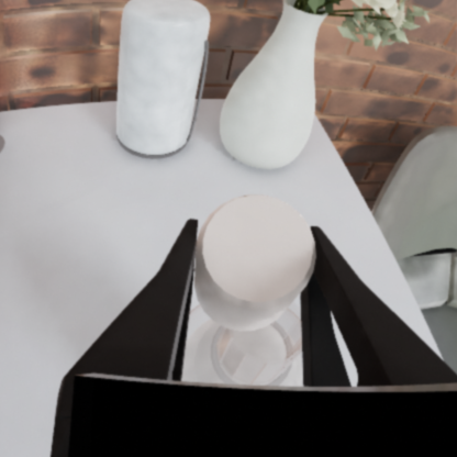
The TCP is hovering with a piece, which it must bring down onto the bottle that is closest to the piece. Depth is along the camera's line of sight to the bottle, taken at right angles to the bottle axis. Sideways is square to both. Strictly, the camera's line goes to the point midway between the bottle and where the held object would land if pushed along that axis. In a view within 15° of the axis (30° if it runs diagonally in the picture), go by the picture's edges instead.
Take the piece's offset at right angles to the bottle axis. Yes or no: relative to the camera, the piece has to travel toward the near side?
Yes

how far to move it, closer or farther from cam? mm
closer, 3 mm

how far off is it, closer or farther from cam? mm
farther, 3 mm

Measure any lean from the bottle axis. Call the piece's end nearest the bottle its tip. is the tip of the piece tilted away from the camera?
yes

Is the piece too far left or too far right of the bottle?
left

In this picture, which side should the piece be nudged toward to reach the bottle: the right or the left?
It should be nudged toward the right.

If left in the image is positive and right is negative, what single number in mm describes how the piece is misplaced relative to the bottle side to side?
+15 mm
